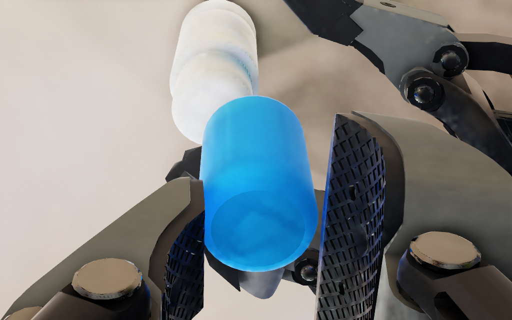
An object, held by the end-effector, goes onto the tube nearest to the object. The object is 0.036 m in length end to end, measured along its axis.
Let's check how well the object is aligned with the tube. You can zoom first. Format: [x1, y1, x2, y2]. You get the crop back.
[100, 40, 360, 300]
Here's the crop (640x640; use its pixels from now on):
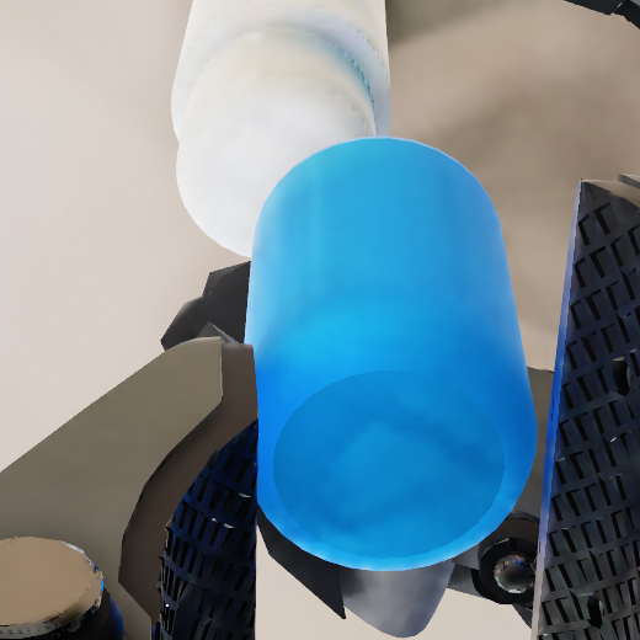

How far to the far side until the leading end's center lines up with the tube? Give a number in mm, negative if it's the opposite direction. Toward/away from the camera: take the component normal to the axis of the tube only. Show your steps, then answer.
Leading end at (378, 249), tube at (277, 178)
Gap along the axis ≈ 16.6 mm
Pushed straight on, it lands at (374, 175)
Its miss has a component of 4.8 px to the near side
Scale that way ≈ 8.32 px/mm
Offset = 4.8 / 8.32 = 0.6 mm
Final answer: 0.6

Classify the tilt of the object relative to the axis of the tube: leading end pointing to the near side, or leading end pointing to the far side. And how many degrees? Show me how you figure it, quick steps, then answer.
If it were straight, the object would be seen about 29° from end-on
It's seen about 28° from end-on
Its tail end leans 29 - 28 = 1° to the near side, so its leading end points to the far side
Final answer: 1 degree to the far side
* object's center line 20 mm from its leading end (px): (383, 358)
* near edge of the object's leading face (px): (382, 134)
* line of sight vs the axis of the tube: 27 degrees
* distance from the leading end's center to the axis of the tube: 10.5 mm
